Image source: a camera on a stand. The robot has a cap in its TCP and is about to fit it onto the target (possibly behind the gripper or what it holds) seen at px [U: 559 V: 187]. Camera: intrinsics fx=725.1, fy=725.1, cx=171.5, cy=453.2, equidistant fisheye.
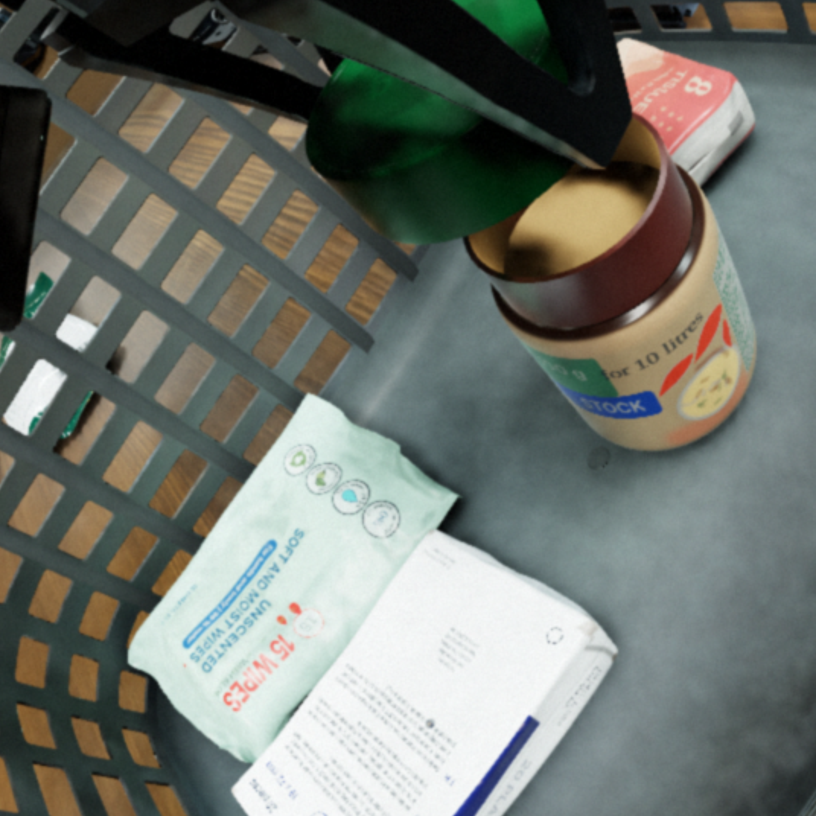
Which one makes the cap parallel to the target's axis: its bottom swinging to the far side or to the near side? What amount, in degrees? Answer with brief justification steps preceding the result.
If it were straight, the cap would be seen about 60° from end-on
It's seen about 59° from end-on
Its tail end leans 60 - 59 = 1° to the near side, so its bottom points to the far side
Answer: 1° to the near side
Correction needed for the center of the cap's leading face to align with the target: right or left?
Right
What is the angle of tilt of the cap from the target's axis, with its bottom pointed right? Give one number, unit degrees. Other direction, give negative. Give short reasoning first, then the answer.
Bottom at (475, 127)
10 mm back along its center line: (449, 96)
If it were straight, that would be at (449, 95)
The difference has a component of 0.4 px right
At about 4.42 px/mm, that's 0.4 / 4.42 = 0.1 mm
Its tail end leans asin(0.1 / 10) = 1° that way, so its bottom points left
Answer: -1
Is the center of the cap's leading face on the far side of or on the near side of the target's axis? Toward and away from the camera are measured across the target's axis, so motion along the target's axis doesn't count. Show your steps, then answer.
Bottom at (475, 127), target at (559, 187)
Gap along the axis ≈ 29.7 mm
Pushed straight on, it lands at (539, 211)
Its miss has a component of 8.6 px to the near side
Scale that way ≈ 2.55 px/mm
Offset = 8.6 / 2.55 = 3.4 mm
Answer: Near side
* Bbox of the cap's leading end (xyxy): [359, 30, 609, 244]
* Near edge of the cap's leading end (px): (528, 205)
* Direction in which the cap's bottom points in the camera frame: [0.74, 0.44, 0.51]
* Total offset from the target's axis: 8.5 mm
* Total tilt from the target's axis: 1°
